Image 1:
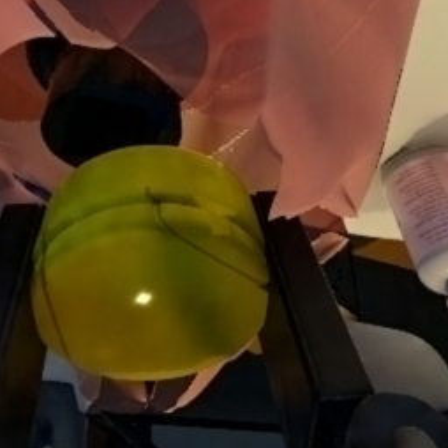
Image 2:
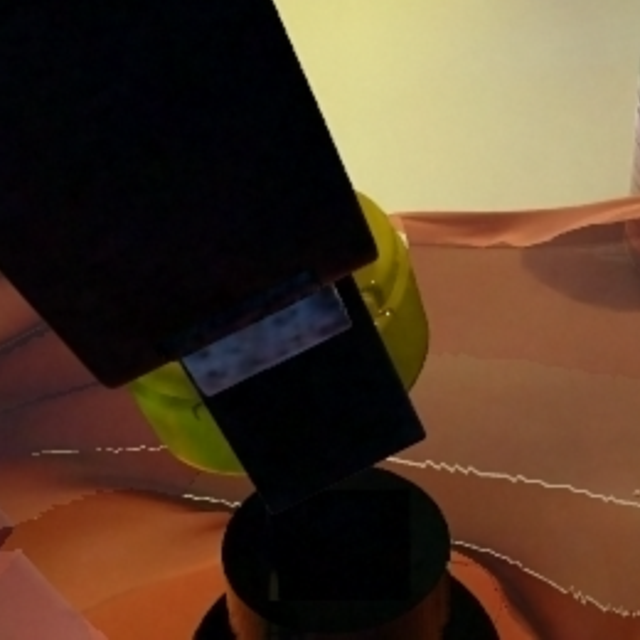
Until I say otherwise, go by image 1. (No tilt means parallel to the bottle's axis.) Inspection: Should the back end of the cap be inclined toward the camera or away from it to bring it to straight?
The back end should be inclined 15° away from the camera.
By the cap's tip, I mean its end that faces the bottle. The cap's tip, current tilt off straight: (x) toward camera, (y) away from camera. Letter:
y
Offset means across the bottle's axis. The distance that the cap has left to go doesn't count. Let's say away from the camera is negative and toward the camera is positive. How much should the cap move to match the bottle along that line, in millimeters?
-4 mm
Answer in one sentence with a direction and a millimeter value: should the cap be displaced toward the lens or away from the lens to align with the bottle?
It should be displaced 4 mm away from the lens.
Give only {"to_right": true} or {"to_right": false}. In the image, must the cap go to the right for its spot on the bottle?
{"to_right": false}
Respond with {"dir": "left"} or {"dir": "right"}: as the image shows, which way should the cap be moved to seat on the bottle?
{"dir": "left"}
